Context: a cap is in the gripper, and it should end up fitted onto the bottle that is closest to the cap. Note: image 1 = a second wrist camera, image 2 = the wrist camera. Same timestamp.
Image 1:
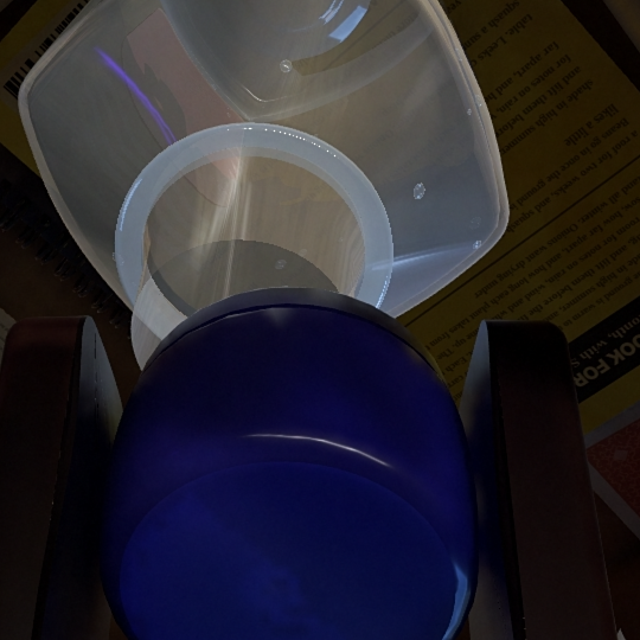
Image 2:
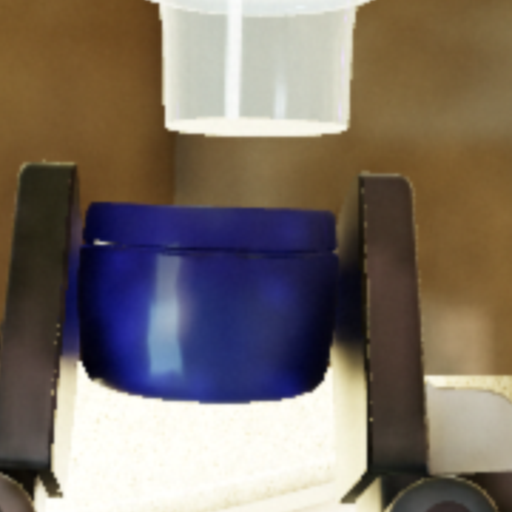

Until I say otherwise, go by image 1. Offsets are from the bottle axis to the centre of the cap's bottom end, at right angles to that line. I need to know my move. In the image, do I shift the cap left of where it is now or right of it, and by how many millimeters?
Left of it, 5.7 mm
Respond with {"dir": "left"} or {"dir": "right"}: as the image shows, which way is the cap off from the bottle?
{"dir": "right"}
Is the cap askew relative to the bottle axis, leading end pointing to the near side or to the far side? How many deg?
far side, 1°
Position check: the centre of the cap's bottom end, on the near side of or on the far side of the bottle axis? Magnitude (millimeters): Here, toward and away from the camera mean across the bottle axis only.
far side, 2.1 mm
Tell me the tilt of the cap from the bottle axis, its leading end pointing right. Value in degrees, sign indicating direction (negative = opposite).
-1
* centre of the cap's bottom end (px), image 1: (291, 421)
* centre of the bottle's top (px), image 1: (241, 339)
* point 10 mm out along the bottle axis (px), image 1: (233, 396)
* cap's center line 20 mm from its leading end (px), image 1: (286, 575)
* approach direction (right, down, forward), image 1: [0.07, -0.47, 0.88]
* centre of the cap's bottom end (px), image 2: (211, 207)
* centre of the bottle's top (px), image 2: (255, 128)
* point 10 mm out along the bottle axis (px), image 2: (254, 208)
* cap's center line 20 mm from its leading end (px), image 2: (204, 369)
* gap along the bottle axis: 10.1 mm
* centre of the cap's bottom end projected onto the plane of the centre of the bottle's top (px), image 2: (213, 125)
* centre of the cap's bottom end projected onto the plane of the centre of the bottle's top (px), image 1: (294, 362)
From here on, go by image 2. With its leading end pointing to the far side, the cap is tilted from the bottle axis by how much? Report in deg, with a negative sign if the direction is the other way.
-1
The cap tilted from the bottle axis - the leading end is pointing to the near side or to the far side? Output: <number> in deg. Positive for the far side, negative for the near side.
-1
